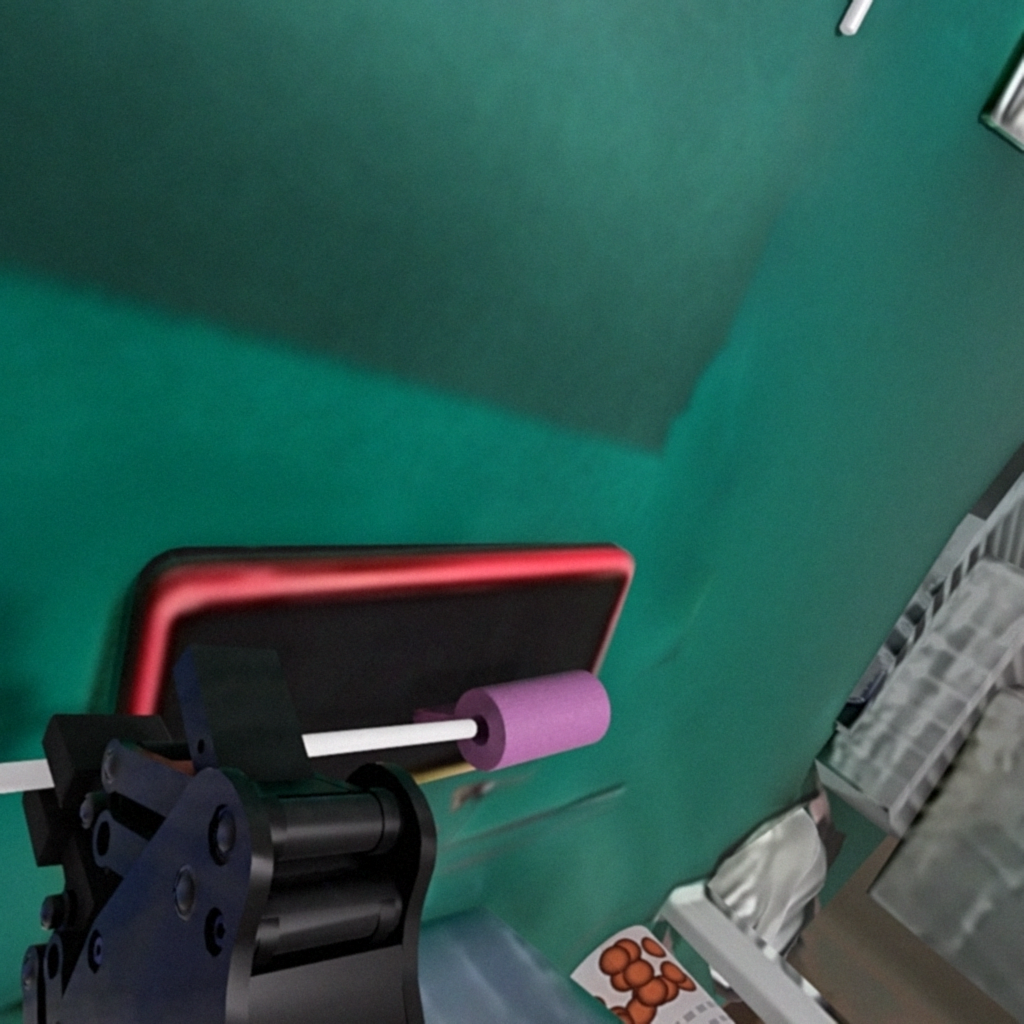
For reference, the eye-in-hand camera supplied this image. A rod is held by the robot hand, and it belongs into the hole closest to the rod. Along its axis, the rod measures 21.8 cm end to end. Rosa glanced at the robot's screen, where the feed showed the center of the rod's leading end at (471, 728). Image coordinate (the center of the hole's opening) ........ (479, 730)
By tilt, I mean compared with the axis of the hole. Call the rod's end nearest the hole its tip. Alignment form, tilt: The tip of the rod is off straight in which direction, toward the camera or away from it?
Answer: The tip is off straight by 10° away from the camera.
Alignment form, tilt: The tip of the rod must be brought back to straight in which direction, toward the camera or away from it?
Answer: The tip must be brought back 10° toward the camera.
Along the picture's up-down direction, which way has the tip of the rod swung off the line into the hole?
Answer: Downward
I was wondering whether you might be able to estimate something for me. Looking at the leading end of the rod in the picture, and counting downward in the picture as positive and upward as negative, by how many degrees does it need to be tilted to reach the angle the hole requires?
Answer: -4°
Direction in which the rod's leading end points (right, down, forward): [0.63, 0.12, 0.77]
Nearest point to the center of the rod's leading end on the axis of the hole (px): (472, 731)
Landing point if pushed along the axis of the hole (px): (477, 726)
